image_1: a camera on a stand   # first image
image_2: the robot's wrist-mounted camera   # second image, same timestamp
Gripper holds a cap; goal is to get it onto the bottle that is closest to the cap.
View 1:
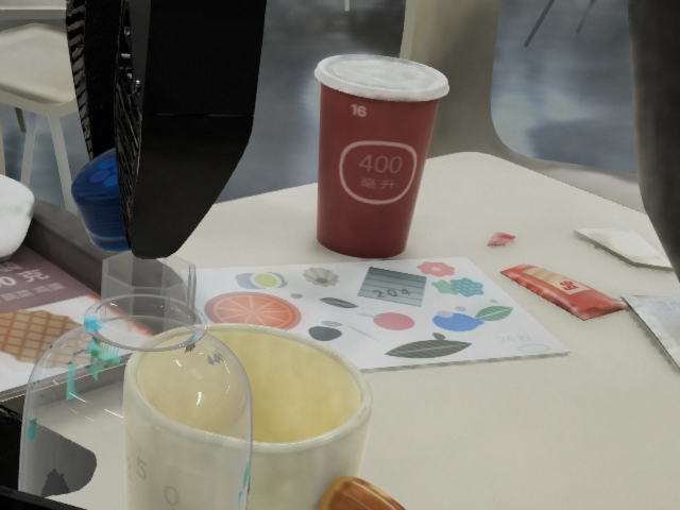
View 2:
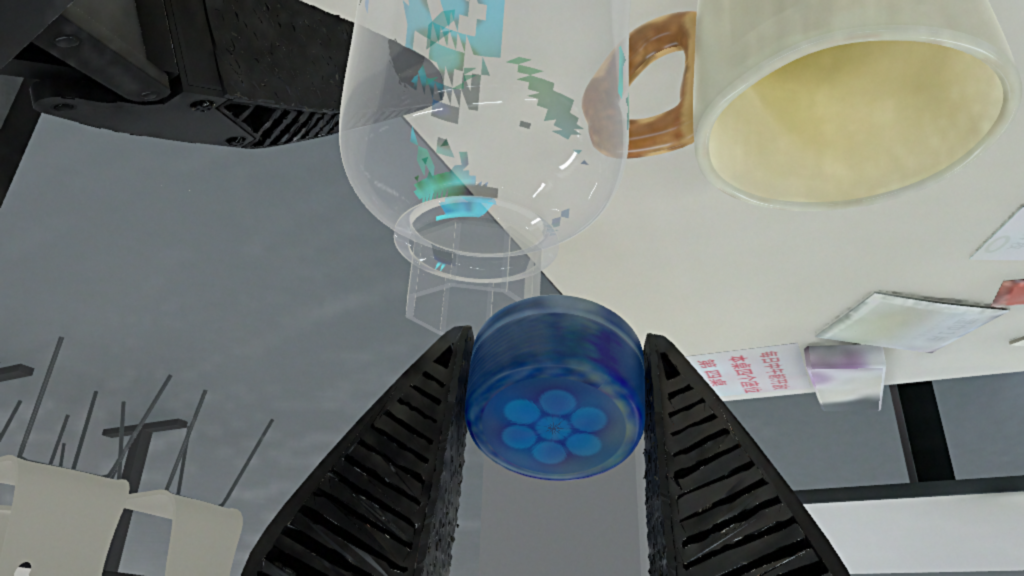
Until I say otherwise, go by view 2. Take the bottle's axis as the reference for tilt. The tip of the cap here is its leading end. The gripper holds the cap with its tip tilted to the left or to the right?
The tip is tilted to the right.
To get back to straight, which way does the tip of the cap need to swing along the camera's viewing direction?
Toward the camera
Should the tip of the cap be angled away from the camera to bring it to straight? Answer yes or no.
no
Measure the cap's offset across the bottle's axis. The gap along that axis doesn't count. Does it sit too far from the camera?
Yes.
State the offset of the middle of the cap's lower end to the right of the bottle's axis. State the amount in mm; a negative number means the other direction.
16.4
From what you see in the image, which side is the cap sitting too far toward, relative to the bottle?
The right
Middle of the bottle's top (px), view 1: (149, 269)
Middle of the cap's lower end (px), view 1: (145, 218)
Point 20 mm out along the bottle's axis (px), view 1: (153, 197)
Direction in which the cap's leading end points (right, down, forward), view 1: [0.29, 0.80, 0.52]
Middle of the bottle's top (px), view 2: (470, 313)
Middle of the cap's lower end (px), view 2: (557, 359)
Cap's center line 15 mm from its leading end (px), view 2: (553, 421)
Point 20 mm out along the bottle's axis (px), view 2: (462, 418)
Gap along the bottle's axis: 7.6 mm
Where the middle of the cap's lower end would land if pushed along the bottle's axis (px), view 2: (558, 321)
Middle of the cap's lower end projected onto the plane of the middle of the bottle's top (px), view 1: (144, 244)
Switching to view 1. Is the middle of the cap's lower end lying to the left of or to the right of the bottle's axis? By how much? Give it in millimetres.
Left, 1.7 mm
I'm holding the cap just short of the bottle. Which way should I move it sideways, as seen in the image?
Right.
